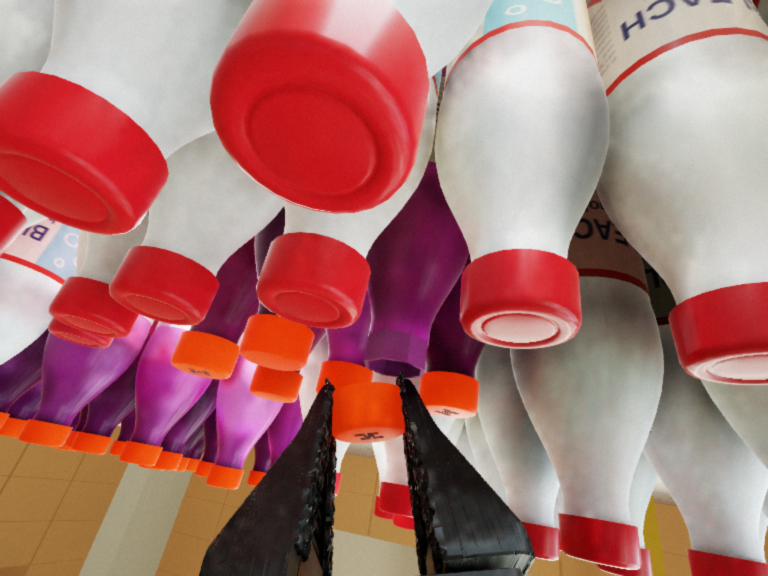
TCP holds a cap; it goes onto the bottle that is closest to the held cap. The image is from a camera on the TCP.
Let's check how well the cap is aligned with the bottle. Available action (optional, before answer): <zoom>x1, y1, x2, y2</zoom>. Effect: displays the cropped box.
<zoom>300, 320, 460, 480</zoom>
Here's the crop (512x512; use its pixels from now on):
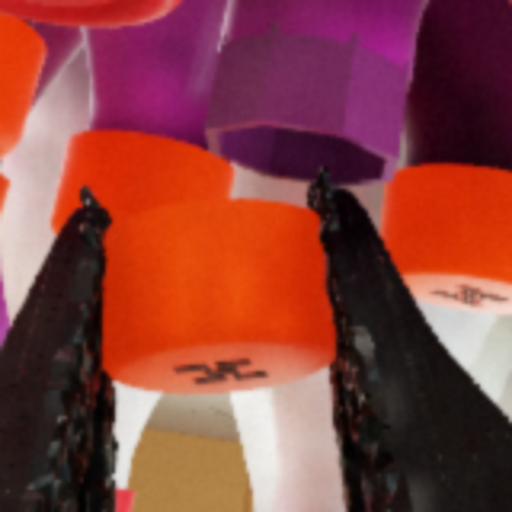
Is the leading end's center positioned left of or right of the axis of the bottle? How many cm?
0.87 cm left
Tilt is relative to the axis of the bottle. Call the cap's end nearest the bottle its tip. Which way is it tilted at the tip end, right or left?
left
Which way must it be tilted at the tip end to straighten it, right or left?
right
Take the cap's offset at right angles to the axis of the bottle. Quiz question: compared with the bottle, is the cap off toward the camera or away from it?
Away from it
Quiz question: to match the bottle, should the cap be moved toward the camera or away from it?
Toward it
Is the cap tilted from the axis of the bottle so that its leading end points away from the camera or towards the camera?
Away
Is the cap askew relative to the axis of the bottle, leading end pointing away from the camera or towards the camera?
Away
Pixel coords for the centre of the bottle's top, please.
x=300, y=156
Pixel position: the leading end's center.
x=215, y=240
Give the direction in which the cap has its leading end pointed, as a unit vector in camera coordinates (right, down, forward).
[-0.07, -0.83, 0.56]
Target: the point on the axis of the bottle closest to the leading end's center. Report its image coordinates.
x=289, y=228
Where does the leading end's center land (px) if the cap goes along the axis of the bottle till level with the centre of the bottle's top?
x=227, y=173
